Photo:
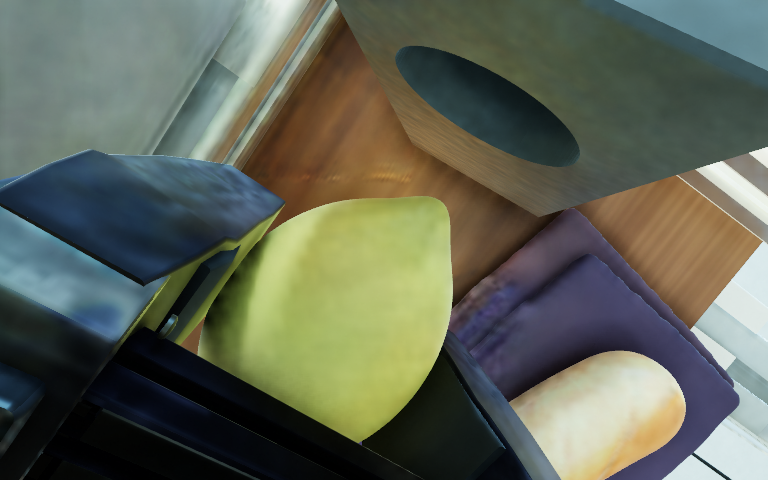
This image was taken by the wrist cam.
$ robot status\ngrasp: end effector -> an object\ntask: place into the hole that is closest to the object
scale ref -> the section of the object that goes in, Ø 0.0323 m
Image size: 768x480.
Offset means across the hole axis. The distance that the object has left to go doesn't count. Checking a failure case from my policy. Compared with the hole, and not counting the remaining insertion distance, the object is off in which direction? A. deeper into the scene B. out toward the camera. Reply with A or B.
A

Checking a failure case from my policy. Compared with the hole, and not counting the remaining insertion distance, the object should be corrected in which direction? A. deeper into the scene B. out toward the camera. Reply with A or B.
B

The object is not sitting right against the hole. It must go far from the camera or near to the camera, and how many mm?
Near to the camera, by 2.1 mm.

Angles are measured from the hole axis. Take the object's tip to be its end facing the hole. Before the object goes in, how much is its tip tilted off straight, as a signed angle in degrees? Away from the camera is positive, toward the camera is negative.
-7°

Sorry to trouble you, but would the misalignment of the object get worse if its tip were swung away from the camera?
No

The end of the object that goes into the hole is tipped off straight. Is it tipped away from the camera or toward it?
toward

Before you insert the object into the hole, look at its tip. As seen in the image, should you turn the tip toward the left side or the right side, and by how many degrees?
The left side, 11 degrees

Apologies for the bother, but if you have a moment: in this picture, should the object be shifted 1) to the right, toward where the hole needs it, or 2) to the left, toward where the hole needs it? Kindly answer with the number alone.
2
